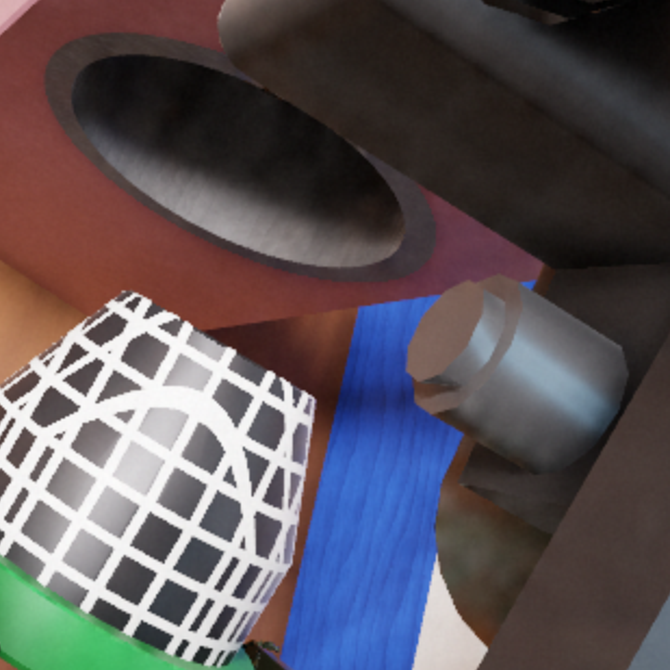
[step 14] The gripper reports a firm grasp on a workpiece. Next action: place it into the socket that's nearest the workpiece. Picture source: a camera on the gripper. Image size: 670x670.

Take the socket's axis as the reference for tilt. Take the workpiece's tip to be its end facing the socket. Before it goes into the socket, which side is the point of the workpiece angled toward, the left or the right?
It's angled toward the right.

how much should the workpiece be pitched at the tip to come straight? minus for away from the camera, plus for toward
-17°

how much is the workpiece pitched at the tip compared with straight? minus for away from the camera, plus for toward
+17°

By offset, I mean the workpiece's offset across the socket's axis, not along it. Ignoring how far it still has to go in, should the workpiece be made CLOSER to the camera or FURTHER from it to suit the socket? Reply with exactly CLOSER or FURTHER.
FURTHER

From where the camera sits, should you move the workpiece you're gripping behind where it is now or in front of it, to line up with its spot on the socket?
Behind

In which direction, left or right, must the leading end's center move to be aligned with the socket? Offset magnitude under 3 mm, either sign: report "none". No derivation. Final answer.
Left

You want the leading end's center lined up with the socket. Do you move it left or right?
Left
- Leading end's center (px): (221, 343)
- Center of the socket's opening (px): (231, 169)
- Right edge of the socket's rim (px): (396, 250)
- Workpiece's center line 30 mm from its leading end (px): (86, 566)
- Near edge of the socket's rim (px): (266, 90)
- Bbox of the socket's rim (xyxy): [72, 54, 403, 267]
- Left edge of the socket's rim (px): (71, 91)
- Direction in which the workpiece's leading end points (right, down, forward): [0.51, -0.86, -0.06]
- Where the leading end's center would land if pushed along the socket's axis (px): (302, 182)
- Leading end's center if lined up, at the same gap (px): (151, 323)
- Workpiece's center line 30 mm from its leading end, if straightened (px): (101, 580)
